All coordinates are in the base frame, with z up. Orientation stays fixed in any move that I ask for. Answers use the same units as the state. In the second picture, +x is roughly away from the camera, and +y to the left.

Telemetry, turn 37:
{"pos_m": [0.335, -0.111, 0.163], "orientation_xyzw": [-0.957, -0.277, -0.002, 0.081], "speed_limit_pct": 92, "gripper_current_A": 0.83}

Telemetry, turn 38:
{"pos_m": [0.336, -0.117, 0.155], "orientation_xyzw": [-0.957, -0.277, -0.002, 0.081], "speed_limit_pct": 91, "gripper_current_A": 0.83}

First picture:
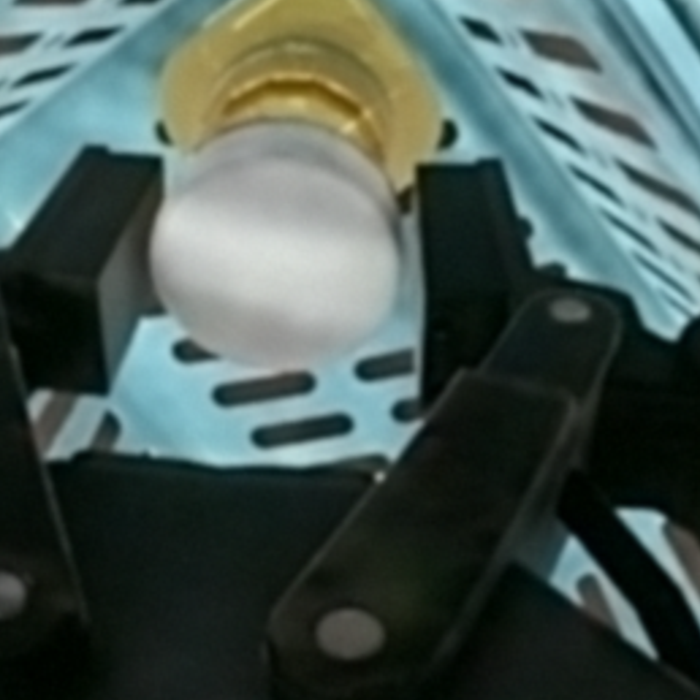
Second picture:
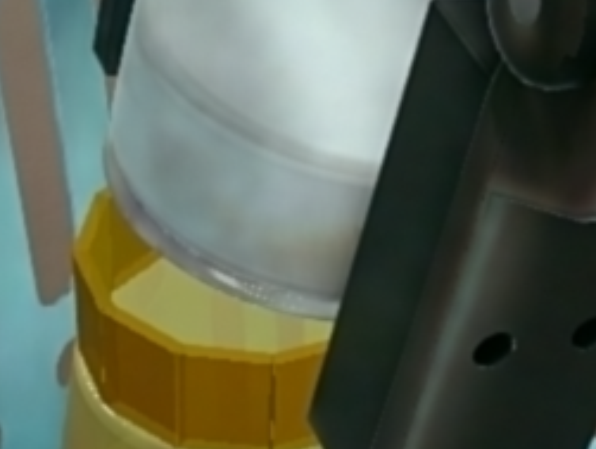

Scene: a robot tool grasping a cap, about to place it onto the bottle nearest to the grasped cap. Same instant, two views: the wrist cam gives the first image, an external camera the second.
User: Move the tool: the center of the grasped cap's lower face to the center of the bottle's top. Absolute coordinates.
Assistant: [0.334, -0.112, 0.149]
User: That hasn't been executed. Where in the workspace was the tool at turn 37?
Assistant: [0.335, -0.111, 0.163]
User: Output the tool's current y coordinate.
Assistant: -0.117
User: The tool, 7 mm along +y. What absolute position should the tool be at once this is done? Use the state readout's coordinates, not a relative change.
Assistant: [0.336, -0.110, 0.155]
